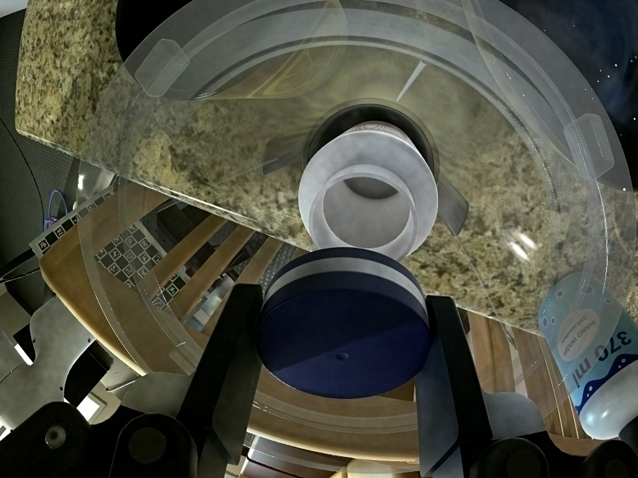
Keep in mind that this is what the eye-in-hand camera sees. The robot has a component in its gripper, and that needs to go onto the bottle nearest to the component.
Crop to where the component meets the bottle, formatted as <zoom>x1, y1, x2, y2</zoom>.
<zoom>180, 80, 540, 440</zoom>
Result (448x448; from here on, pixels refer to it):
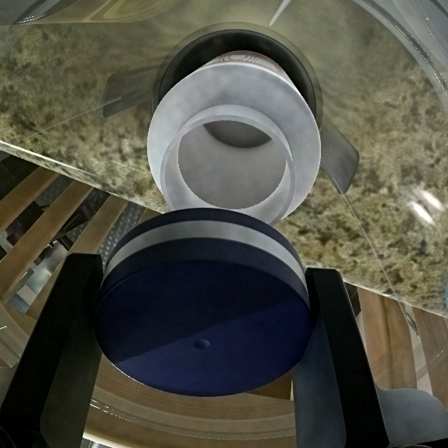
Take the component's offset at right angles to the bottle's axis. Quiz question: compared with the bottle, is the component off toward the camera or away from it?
Away from it
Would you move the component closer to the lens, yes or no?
Yes
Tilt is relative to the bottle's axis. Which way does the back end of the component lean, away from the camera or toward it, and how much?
Away from the camera, 4 degrees.
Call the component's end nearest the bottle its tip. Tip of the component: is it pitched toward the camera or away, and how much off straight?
Toward, 4°
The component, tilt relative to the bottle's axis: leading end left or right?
left
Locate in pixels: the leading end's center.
(204, 291)
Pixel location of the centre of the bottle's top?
(226, 182)
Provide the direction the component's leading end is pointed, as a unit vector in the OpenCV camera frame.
[0.09, -0.50, 0.86]
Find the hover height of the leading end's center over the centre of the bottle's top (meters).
0.0215 m
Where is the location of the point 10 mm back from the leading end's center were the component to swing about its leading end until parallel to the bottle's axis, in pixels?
(196, 326)
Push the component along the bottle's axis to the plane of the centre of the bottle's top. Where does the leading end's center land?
(216, 236)
